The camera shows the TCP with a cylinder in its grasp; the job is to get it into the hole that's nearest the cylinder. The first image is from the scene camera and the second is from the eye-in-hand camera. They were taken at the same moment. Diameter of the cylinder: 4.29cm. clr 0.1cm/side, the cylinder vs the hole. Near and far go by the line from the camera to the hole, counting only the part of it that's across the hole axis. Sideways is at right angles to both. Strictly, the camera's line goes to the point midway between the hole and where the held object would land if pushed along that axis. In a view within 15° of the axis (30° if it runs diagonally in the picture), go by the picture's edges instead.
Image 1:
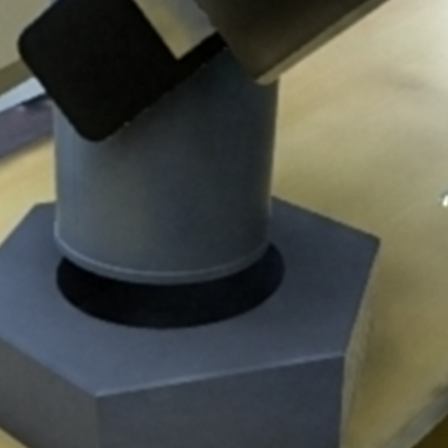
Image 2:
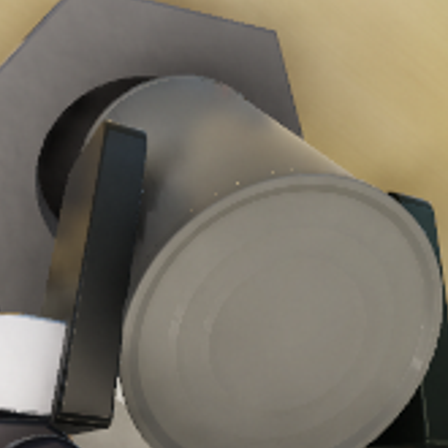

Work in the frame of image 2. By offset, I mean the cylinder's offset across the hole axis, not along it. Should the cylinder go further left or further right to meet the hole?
left

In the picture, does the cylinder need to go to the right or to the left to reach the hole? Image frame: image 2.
It needs to go to the left.

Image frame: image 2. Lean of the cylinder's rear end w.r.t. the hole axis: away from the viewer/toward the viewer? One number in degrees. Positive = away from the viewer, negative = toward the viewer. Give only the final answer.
4

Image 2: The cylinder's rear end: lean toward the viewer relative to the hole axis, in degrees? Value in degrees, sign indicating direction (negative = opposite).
-4
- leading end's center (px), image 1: (162, 234)
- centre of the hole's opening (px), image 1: (169, 268)
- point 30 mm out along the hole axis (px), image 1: (163, 123)
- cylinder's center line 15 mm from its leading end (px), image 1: (163, 163)
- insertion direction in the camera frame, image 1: [0.06, 0.82, 0.57]
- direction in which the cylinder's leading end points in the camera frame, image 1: [0.00, 0.84, 0.54]
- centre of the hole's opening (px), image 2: (141, 178)
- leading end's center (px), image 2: (178, 173)
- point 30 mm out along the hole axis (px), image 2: (165, 228)
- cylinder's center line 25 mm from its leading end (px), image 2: (210, 220)
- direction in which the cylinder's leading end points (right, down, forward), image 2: [-0.25, -0.21, 0.94]
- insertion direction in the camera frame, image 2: [-0.22, -0.15, 0.96]
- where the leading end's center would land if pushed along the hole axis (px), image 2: (175, 168)
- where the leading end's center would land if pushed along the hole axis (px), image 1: (162, 250)
